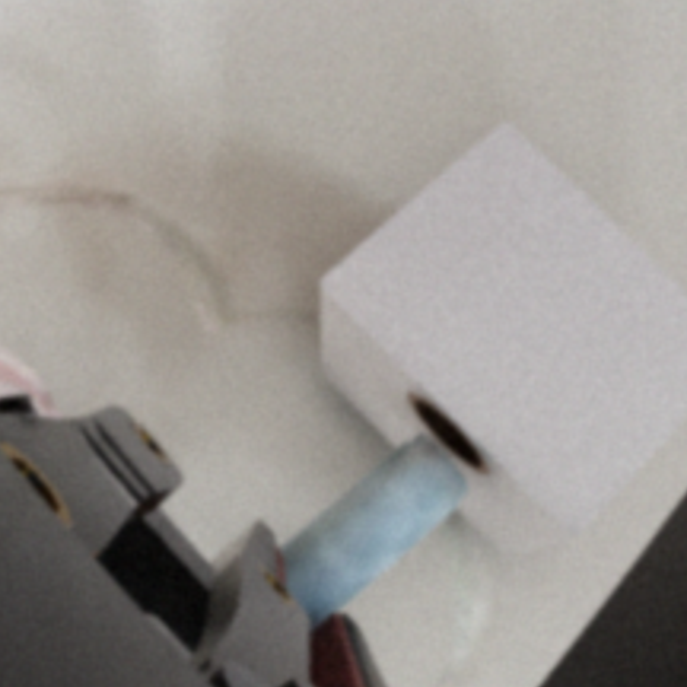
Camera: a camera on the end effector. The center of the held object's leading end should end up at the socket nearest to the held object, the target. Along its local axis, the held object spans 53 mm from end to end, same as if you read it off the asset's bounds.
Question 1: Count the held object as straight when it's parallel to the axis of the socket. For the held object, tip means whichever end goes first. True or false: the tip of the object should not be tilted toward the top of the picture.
False
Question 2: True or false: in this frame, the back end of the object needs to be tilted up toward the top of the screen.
False
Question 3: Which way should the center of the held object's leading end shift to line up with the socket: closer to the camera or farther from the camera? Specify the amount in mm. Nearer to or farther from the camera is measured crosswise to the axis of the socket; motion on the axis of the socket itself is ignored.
Can't tell exactly from this view: somewhere between 11 mm closer and 1 mm farther. I'd look again from closer, or from another side.
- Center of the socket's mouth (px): (448, 434)
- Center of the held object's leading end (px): (447, 459)
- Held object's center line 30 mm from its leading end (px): (326, 564)
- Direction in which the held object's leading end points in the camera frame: [0.75, -0.65, 0.15]
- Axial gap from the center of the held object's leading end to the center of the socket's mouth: 2 mm
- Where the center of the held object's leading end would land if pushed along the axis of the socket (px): (456, 450)
